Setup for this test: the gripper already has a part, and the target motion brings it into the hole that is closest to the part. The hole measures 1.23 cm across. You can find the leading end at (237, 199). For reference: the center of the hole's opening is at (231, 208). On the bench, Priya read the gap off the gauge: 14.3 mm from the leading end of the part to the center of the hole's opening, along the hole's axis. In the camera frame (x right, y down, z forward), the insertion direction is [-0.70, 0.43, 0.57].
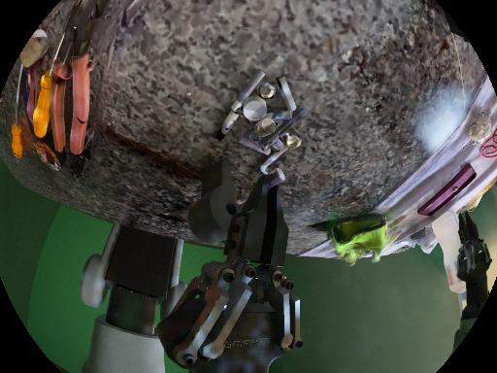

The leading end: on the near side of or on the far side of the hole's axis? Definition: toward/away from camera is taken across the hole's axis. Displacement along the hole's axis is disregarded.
Near side
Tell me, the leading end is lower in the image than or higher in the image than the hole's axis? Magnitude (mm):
4.9 mm higher
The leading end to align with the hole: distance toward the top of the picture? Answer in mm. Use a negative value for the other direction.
-4.9
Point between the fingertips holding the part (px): (270, 176)
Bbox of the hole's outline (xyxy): [226, 202, 236, 215]
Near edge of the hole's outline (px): (227, 211)
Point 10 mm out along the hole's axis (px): (239, 204)
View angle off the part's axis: 51 degrees
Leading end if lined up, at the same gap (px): (242, 202)
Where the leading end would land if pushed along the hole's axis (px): (226, 205)
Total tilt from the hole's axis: 1 degree
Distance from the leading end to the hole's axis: 6.0 mm
